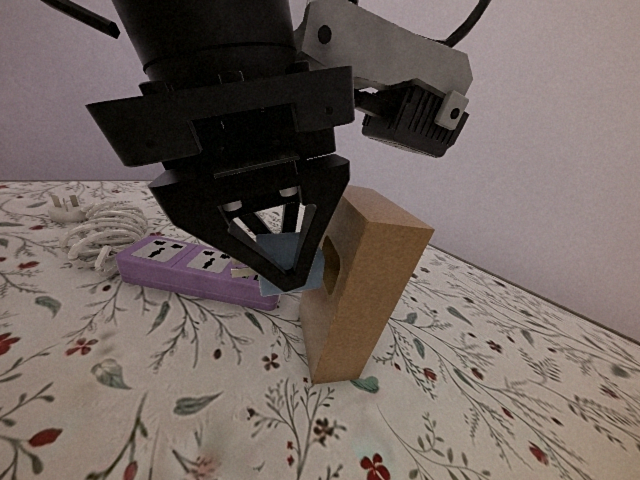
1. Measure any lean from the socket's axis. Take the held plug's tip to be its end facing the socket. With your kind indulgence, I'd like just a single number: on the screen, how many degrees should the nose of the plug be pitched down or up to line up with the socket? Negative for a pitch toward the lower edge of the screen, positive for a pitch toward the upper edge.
-9°

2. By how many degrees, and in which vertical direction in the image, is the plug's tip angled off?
9° up

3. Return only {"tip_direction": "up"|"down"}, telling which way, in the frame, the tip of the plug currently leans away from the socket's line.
{"tip_direction": "up"}

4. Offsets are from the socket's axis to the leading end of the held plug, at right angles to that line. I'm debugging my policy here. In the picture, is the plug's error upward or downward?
Upward

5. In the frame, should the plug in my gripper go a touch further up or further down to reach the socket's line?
down

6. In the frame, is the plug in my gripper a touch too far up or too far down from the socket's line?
up

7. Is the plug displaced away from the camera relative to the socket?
Yes

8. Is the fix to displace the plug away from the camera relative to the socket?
No
